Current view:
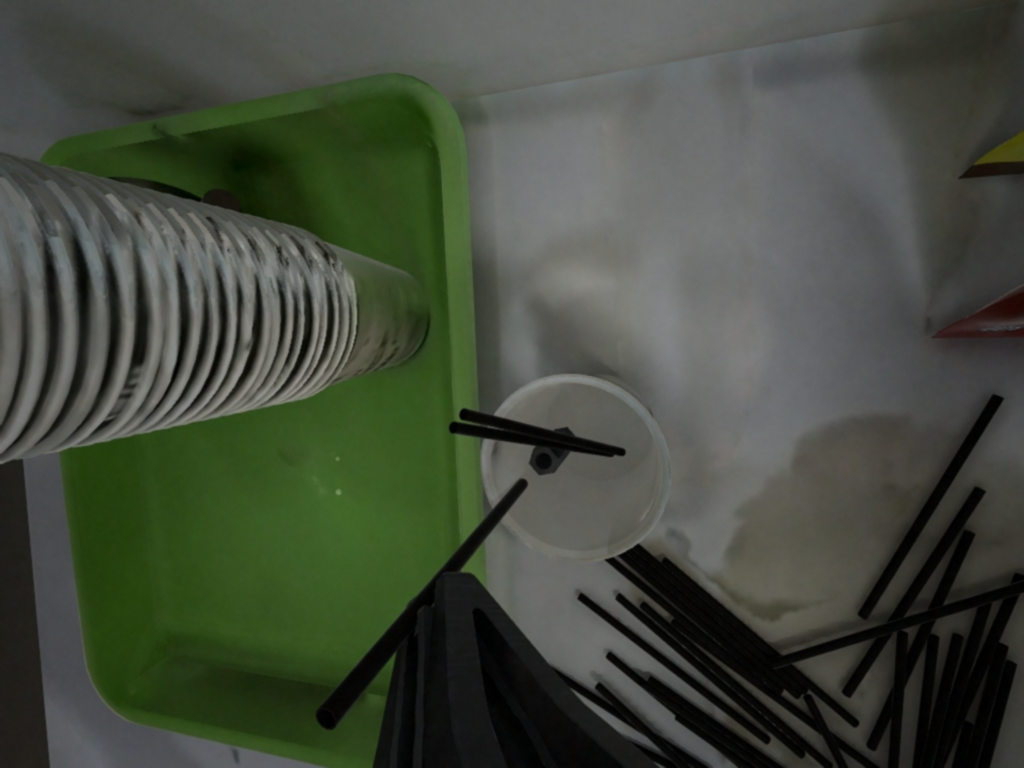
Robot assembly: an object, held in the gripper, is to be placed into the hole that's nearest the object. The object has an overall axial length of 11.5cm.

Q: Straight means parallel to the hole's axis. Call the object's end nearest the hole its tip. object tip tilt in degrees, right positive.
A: 2
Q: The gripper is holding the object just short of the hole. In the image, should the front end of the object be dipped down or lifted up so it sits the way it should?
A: down
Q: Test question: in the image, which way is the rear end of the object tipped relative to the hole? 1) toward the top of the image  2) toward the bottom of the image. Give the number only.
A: 2
